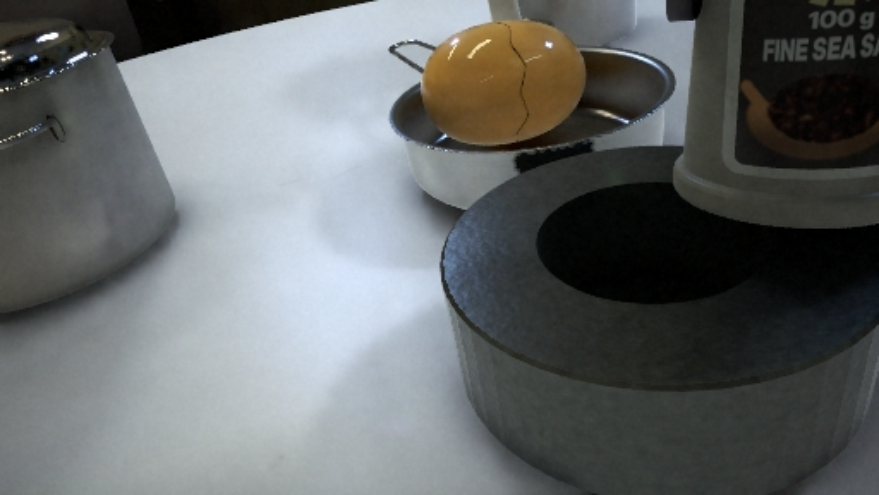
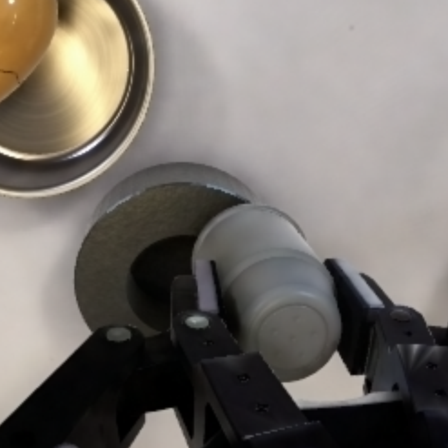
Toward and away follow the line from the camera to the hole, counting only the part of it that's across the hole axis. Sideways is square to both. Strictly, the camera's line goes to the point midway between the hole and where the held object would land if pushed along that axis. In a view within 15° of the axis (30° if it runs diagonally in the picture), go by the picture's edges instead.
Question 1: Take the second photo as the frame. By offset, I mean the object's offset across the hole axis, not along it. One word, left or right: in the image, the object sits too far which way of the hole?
right
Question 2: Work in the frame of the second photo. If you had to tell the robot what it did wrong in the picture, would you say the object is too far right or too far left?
I'd say it's too far right.
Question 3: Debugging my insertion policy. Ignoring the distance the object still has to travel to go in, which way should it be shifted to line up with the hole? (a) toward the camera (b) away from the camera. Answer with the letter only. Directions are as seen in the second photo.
b
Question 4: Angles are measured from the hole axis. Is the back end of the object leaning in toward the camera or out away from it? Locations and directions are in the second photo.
toward
